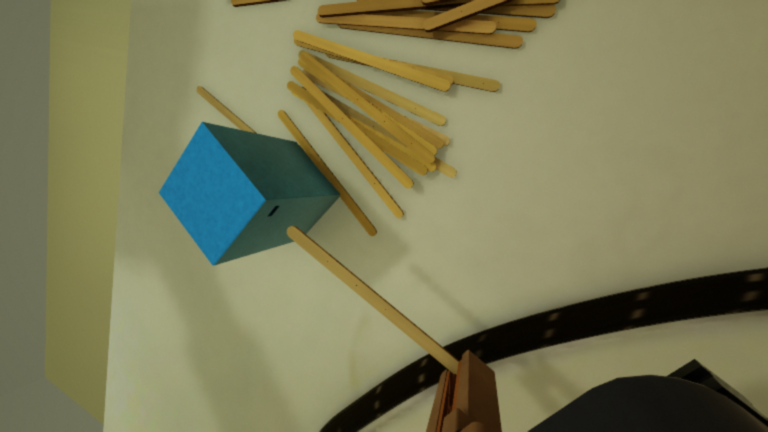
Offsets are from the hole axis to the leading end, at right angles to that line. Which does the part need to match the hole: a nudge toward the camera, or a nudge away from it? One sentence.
It needs a nudge away from the camera.
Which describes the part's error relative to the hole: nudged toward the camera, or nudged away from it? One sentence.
It's nudged toward the camera.
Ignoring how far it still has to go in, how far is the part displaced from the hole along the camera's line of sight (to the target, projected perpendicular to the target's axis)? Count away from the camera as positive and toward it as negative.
-4.2 mm
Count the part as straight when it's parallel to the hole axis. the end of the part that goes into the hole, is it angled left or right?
left
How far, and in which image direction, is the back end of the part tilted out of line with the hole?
10.5° to the right
